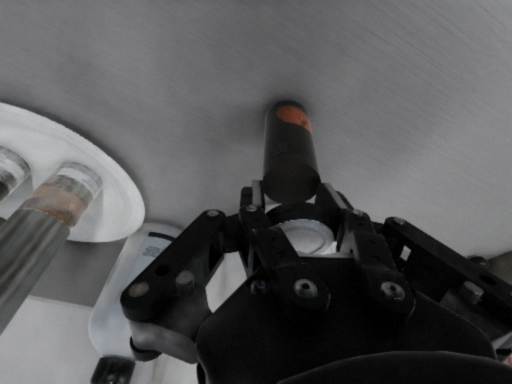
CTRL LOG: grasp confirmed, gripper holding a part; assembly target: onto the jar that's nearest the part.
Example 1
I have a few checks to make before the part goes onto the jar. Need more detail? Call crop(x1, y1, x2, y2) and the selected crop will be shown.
crop(230, 140, 350, 260)
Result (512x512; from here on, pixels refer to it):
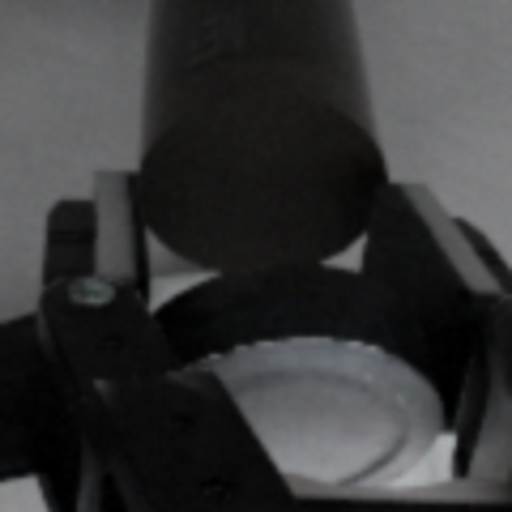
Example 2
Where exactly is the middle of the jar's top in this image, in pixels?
x=259, y=193
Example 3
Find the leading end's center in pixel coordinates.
x=273, y=358
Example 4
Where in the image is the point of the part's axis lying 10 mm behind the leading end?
x=282, y=420
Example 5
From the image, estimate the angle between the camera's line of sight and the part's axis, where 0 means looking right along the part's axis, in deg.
54.8°
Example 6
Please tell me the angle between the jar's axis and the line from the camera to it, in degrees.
44.5°
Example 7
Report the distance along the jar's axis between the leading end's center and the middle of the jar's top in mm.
33.5 mm
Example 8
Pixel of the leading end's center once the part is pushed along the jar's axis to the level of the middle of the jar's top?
x=262, y=190
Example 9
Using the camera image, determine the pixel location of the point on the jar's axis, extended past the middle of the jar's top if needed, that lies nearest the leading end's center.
x=269, y=360
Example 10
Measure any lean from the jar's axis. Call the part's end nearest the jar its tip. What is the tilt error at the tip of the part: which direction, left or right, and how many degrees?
Left, 4.2°
